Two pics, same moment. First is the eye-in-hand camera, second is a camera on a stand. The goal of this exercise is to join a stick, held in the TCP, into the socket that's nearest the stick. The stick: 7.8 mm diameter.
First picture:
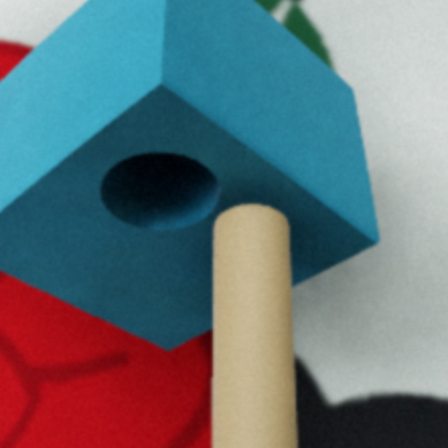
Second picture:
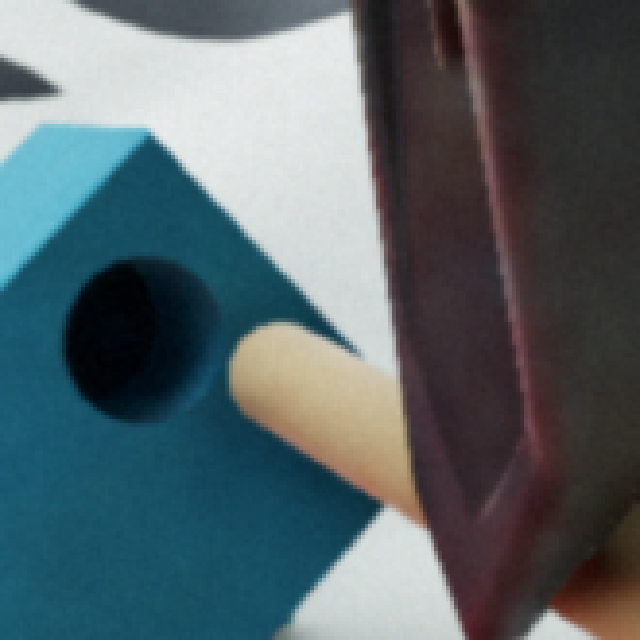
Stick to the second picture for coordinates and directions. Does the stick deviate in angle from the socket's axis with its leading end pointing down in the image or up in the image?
Up

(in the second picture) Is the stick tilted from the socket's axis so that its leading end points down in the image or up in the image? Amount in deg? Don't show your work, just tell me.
Up, 6 degrees

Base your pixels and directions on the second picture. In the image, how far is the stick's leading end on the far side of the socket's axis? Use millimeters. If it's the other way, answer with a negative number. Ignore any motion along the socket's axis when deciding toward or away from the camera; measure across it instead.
9.8

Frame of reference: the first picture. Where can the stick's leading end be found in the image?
[251, 221]

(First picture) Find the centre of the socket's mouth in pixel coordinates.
[160, 193]

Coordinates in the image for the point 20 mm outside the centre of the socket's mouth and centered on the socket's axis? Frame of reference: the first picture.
[156, 364]

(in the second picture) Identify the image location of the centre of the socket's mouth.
[145, 340]

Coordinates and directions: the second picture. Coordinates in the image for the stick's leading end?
[274, 371]

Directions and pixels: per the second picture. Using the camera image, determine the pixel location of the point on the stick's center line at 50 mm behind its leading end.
[585, 552]

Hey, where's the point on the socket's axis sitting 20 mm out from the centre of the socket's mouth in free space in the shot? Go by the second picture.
[247, 367]

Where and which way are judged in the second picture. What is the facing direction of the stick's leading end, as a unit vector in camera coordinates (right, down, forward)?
[-0.46, -0.21, 0.86]

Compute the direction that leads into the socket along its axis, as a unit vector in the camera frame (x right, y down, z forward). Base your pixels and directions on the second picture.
[-0.49, -0.11, 0.87]

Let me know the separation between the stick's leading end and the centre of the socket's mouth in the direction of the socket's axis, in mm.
1.9 mm

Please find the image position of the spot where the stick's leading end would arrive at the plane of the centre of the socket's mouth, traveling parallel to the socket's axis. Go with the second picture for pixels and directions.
[265, 369]

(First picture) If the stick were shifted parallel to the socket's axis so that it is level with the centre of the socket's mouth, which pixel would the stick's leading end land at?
[250, 208]
